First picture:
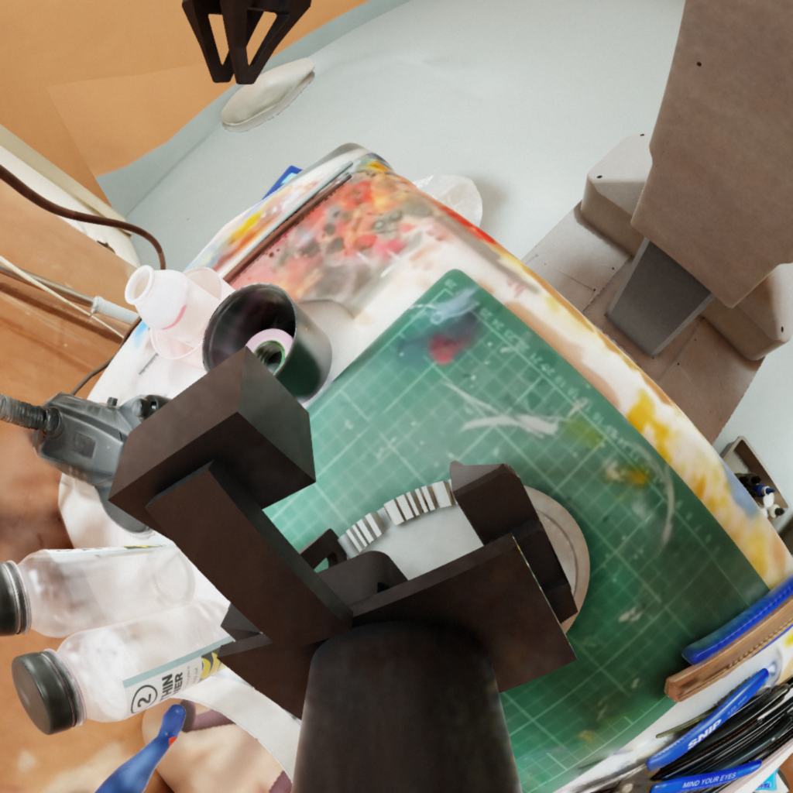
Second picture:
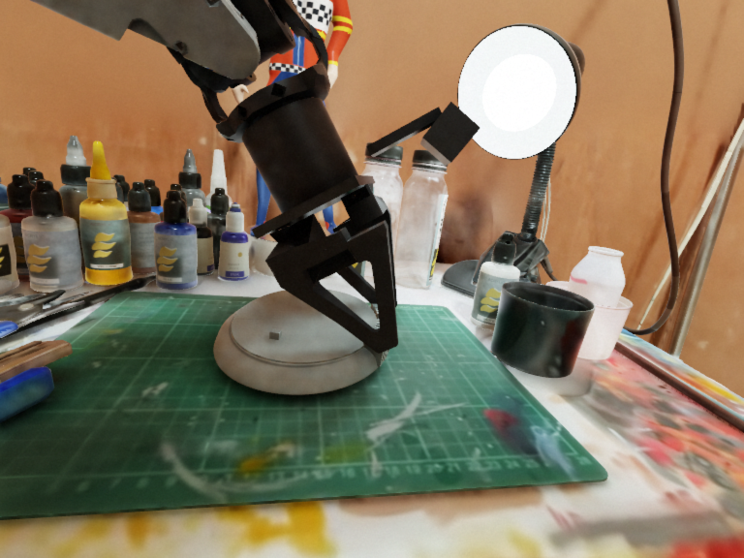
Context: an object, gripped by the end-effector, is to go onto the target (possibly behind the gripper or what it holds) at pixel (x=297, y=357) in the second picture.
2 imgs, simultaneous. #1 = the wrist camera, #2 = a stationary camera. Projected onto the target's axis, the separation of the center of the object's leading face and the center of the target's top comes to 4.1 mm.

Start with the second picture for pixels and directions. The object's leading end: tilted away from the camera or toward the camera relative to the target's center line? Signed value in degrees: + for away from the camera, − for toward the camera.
-1

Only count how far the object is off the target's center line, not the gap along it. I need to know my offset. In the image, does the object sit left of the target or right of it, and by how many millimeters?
Right of it, 6 mm

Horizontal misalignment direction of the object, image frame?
right

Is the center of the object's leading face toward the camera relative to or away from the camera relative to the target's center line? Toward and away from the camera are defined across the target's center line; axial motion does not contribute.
away

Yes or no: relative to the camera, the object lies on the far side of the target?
Yes

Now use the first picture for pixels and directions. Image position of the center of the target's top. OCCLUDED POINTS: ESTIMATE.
[497, 573]

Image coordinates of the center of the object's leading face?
[451, 596]

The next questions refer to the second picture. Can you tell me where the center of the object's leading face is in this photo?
[308, 334]

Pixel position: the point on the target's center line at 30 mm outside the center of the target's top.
[300, 315]

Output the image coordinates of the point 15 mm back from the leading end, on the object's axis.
[309, 315]

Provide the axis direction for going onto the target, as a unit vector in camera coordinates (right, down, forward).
[-0.12, 0.95, 0.29]

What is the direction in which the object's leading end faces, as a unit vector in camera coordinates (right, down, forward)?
[-0.12, 0.95, 0.27]

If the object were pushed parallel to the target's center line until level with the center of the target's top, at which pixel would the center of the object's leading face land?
[307, 339]

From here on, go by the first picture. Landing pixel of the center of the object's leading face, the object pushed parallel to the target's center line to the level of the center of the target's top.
[452, 594]

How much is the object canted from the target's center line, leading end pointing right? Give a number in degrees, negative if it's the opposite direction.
+1

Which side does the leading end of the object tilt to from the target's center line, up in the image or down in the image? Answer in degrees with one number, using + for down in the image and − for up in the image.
0
